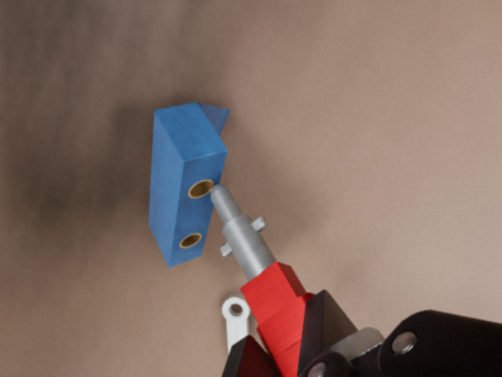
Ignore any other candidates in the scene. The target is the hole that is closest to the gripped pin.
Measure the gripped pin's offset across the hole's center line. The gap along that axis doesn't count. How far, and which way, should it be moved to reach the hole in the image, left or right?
5 mm left

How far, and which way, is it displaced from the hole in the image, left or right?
5 mm right

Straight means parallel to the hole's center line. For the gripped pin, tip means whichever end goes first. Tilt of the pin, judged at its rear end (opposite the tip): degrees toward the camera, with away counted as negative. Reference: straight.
2°

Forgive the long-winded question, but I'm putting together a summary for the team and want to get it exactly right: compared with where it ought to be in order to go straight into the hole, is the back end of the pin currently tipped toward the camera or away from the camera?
Toward
